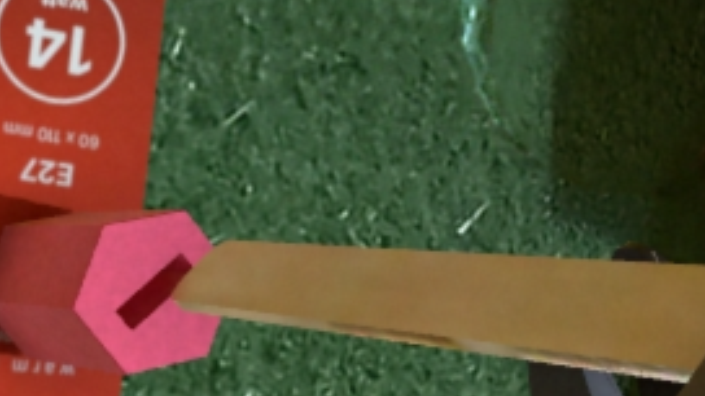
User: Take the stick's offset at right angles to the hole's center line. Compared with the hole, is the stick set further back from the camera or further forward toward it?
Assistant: Further forward
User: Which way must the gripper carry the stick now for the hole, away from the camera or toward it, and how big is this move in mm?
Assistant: Away from the camera, 2 mm.
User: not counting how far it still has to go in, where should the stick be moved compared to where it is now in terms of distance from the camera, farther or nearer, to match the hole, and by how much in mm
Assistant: farther, 2 mm
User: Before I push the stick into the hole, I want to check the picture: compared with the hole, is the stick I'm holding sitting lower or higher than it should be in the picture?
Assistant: higher
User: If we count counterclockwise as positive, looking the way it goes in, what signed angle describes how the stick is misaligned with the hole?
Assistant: 6°
